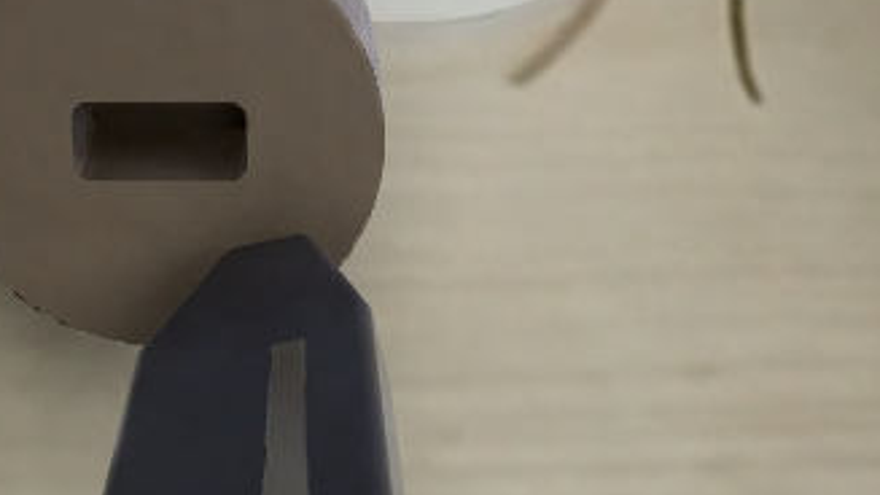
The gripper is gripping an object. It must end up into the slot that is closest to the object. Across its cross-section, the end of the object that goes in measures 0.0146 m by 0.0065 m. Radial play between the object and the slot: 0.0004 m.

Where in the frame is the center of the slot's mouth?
(159, 141)

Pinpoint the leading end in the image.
(270, 253)

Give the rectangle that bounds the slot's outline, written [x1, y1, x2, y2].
[69, 102, 248, 181]

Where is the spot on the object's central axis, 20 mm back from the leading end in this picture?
(266, 341)

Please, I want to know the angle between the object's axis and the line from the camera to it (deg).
21

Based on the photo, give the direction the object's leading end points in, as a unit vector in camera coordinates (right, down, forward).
[-0.09, -0.40, 0.91]

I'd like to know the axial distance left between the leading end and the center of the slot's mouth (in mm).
5

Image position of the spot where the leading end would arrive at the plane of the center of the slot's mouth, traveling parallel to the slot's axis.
(271, 236)

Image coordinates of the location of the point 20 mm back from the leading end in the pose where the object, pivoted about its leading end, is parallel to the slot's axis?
(264, 337)

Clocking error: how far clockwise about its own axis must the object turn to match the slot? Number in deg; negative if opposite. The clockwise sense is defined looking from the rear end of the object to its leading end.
13

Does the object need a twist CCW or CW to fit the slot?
It needs a 13° twist CW.

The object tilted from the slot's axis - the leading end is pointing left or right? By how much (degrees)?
0 degrees

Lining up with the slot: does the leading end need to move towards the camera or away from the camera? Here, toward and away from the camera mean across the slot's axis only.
Towards

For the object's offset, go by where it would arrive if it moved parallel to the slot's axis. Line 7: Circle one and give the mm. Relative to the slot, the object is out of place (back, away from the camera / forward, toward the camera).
Back, away from the camera, 7 mm

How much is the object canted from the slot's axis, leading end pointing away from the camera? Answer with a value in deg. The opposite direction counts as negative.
-1

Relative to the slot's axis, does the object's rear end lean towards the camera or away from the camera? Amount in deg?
1 degree away
